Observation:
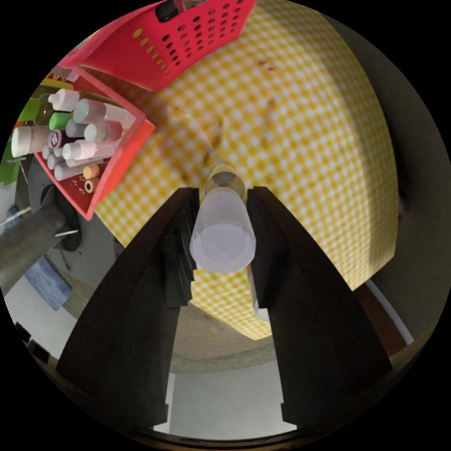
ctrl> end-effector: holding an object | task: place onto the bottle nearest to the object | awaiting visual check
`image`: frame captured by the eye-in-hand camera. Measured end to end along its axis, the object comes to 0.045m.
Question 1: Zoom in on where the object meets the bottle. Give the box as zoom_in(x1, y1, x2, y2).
zoom_in(170, 150, 300, 280)
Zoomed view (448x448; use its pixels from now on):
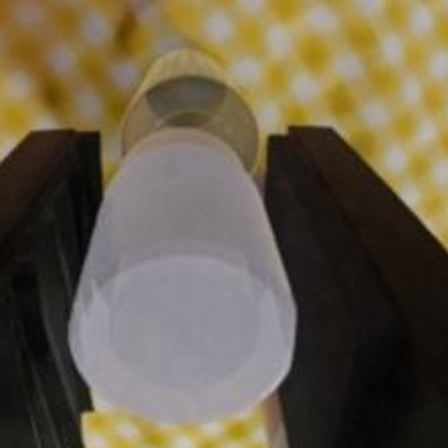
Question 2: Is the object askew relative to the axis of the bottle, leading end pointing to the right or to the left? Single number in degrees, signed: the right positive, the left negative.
0.0
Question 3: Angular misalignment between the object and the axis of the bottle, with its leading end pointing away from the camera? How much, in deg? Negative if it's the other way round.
-2.4
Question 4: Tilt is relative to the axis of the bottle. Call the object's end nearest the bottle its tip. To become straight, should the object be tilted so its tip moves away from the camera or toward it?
It should be tilted so its tip moves away from the camera.
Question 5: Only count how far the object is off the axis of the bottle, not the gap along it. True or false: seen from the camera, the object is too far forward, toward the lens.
False
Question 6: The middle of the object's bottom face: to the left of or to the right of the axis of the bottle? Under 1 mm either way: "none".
left
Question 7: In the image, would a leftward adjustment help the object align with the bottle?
No
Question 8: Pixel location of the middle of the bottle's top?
[191, 155]
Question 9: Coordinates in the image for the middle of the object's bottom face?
[181, 191]
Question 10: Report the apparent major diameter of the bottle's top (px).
90 px
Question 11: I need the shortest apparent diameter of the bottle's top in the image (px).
86 px
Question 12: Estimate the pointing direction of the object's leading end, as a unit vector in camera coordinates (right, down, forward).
[-0.02, -0.47, 0.88]
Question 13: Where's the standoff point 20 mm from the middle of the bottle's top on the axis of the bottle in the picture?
[193, 186]
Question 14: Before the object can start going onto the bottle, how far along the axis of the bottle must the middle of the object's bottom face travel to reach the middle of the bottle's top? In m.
Hard to tell when looking along the axis: about 0.0130 to 0.0250 m. A side view would help.
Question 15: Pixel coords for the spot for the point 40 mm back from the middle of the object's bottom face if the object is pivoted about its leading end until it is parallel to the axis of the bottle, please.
[183, 310]
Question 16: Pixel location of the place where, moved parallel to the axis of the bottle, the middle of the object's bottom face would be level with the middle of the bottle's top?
[181, 167]
